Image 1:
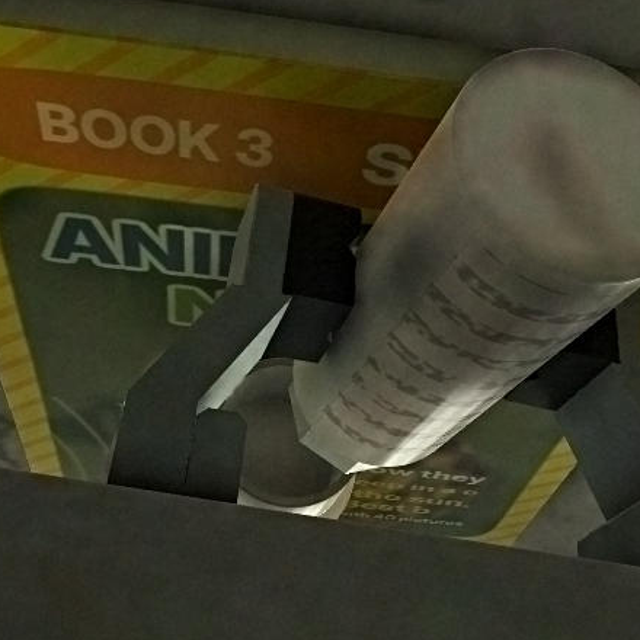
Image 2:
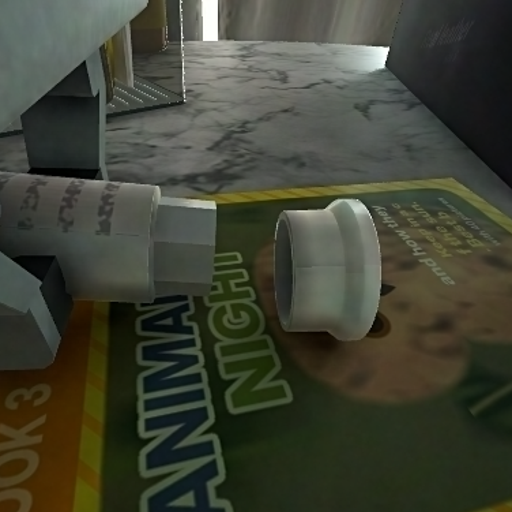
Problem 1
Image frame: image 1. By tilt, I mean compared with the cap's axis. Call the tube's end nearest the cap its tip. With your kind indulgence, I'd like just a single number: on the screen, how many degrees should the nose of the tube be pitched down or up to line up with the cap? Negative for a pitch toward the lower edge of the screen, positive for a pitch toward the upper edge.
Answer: -7°

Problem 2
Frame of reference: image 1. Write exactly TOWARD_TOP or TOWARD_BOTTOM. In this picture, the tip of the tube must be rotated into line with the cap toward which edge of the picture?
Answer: TOWARD_BOTTOM

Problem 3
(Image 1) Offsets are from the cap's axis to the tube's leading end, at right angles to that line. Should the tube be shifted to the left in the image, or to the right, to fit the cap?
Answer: It should be shifted to the left.

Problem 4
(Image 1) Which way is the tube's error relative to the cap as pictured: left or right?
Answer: Right

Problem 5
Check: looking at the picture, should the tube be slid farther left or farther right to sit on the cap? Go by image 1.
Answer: Farther left

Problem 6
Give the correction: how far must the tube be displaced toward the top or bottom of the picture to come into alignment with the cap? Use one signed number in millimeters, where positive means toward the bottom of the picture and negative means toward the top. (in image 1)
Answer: -2 mm

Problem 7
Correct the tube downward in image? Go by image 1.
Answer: No

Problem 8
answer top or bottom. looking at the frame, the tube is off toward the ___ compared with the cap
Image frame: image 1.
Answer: bottom
